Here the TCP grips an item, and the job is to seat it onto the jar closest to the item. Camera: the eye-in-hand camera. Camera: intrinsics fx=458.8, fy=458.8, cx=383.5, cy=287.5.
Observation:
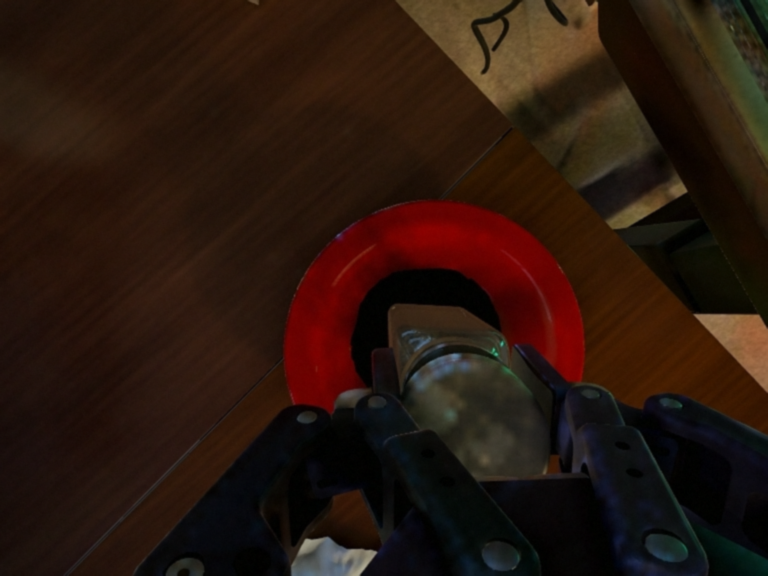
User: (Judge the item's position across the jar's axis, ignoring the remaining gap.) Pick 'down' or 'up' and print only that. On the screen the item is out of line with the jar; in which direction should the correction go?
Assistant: up
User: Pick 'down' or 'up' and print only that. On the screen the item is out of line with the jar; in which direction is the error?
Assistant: down
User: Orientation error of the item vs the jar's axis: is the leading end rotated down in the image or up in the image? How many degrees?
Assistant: Down, 4 degrees
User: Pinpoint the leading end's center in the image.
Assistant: (468, 428)
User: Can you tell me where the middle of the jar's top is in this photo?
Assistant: (463, 409)
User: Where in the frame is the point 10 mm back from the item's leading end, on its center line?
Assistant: (476, 438)
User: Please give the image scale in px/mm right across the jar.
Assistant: 3.0
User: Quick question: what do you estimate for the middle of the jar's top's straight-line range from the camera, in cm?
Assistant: 15.9 cm
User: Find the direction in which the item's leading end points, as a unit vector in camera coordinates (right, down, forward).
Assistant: [-0.03, 0.03, 1.00]
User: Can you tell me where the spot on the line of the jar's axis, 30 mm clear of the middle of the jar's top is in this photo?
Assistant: (487, 443)
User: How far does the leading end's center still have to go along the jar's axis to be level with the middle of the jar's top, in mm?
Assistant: 8.6 mm
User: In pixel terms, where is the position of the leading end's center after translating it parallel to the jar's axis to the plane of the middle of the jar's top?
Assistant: (462, 419)
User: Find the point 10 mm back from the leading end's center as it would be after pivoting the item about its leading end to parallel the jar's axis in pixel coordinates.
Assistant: (476, 440)
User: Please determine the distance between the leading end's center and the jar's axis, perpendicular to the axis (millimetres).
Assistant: 3.6 mm
